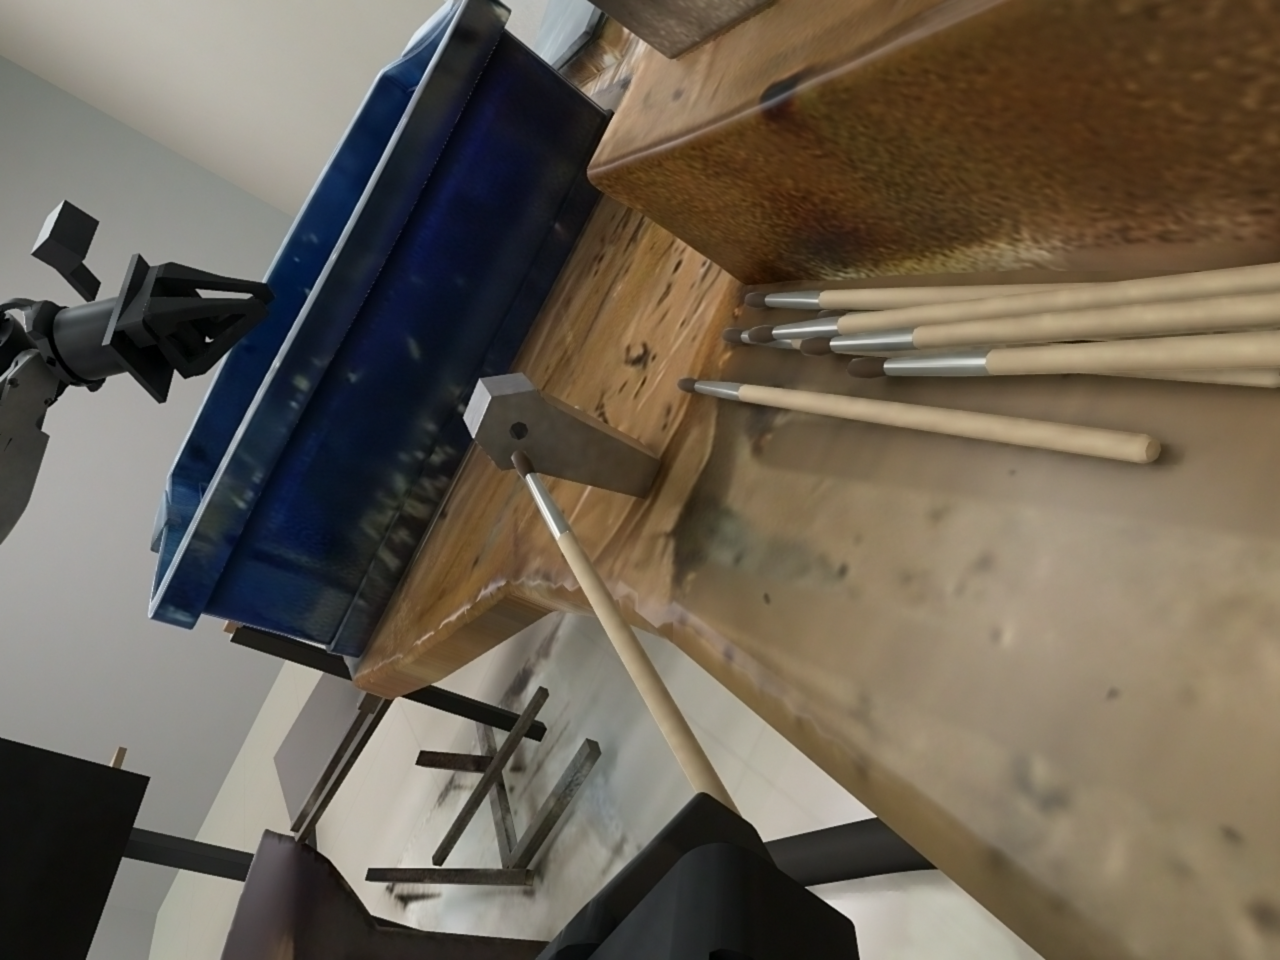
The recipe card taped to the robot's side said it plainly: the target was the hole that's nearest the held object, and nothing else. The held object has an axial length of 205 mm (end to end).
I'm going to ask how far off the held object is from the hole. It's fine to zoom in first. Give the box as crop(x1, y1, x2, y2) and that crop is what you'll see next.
crop(470, 400, 570, 500)
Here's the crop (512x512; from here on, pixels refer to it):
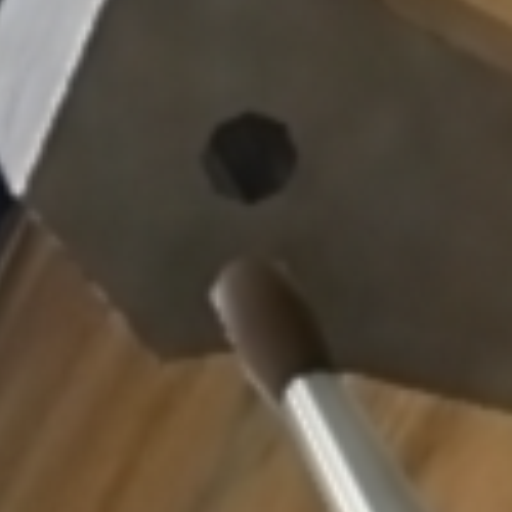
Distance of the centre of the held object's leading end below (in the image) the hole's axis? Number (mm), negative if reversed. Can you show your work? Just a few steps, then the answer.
Leading end at x=234, y=260, hole at x=249, y=158
Gap along the axis ≈ 15.8 mm
Pushed straight in, it lands at x=194, y=194
Its miss has a component of 31.7 px down in the image
Scale that way ≈ 13.47 px/mm
Offset = 31.7 / 13.47 = 2.4 mm
=> 2.4
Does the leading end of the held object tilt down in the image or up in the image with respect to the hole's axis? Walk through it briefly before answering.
Leading end at x=234, y=260
20 mm back along its center line: x=324, y=416
If it were straight, that would be at x=291, y=353
The difference has a component of 69.9 px down in the image
At about 14.7 px/mm, that's 69.9 / 14.7 = 4.8 mm
Its tail end leans asin(4.8 / 20) = 14° that way, so its leading end points up in the image
=> up
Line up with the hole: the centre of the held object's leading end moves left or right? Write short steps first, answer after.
Leading end at x=234, y=260, hole at x=249, y=158
Gap along the axis ≈ 15.8 mm
Pushed straight in, it lands at x=194, y=194
Its miss has a component of 57.0 px left
Scale that way ≈ 14.02 px/mm
Offset = 57.0 / 14.02 = 4.1 mm
=> right
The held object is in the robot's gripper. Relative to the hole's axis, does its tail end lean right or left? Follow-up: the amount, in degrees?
6° right
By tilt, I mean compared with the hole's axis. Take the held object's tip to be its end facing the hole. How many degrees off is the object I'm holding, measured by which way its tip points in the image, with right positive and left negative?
-6°
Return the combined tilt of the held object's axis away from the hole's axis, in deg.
15
